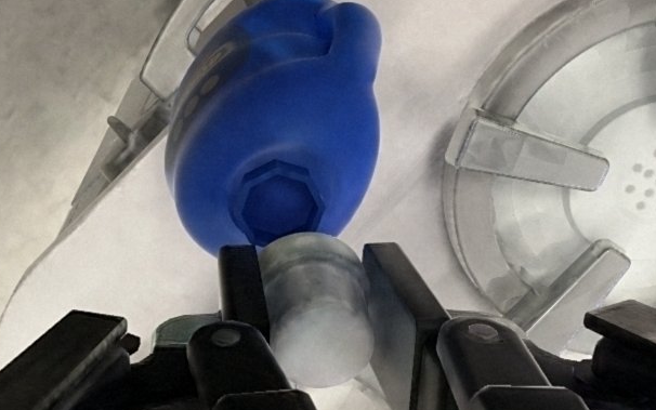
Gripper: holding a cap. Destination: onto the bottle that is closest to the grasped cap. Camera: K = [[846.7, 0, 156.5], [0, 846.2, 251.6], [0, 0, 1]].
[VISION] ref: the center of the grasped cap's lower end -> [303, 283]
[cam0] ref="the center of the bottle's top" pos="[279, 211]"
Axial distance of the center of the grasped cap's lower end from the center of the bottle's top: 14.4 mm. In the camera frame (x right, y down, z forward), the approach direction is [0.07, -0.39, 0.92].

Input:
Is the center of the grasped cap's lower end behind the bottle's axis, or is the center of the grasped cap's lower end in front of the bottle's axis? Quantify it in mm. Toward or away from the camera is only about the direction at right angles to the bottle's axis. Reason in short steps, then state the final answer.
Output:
Leading end at [303, 283], bottle at [279, 211]
Gap along the axis ≈ 14.4 mm
Pushed straight on, it lands at [298, 256]
Its miss has a component of 47.7 px away from the viewer
Scale that way ≈ 4.22 px/mm
Offset = 47.7 / 4.22 = 11.3 mm
Answer: 11.3 mm behind
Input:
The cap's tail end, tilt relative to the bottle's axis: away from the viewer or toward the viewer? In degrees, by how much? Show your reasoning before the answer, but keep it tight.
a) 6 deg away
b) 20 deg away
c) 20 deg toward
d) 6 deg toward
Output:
Leading end at [303, 283]
20 mm back along its center line: [320, 337]
If it were straight, that would be at [313, 329]
The difference has a component of 9.8 px away from the viewer
At about 4.77 px/mm, that's 9.8 / 4.77 = 2.1 mm
Its tail end leans asin(2.1 / 20) = 6° that way, so its leading end points toward the viewer
Answer: a
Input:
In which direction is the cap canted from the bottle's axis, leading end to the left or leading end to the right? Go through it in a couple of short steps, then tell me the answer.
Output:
Leading end at [303, 283]
20 mm back along its center line: [320, 337]
If it were straight, that would be at [313, 329]
The difference has a component of 5.4 px to the right
At about 5.48 px/mm, that's 5.4 / 5.48 = 1.0 mm
Its tail end leans asin(1.0 / 20) = 3° that way, so its leading end points to the left
Answer: Left
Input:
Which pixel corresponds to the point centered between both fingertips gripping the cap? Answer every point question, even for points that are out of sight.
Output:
[306, 288]
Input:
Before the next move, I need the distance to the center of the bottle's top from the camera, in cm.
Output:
18.6 cm
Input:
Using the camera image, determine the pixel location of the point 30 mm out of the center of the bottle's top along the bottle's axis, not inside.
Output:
[289, 267]
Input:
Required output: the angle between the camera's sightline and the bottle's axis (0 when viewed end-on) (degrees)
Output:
20
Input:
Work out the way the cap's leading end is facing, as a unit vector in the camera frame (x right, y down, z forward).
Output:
[0.00, -0.47, 0.88]
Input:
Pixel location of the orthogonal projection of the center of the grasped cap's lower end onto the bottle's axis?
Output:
[284, 235]
